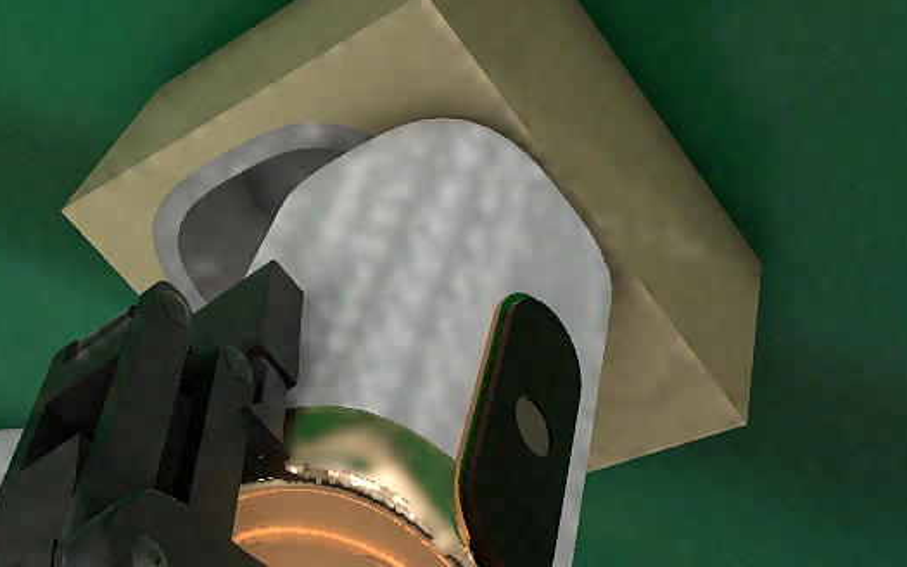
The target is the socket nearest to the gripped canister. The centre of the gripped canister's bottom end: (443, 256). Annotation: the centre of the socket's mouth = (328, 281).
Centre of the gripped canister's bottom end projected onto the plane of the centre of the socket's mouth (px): (445, 250)
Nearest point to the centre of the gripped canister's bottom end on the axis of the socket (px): (325, 288)

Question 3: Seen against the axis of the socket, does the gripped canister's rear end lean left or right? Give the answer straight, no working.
Right

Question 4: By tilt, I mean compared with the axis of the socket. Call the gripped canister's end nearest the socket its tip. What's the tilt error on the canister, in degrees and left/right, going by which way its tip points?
2° left
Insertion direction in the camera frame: [0.29, -0.58, 0.76]
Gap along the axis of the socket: 2 mm

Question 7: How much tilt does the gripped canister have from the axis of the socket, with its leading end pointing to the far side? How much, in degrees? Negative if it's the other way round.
+2

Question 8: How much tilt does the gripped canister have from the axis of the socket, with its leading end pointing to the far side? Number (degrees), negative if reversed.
+2
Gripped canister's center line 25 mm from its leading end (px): (409, 359)

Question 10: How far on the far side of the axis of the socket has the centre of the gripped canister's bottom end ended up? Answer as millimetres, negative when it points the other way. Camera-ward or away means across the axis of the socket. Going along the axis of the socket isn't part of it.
-17
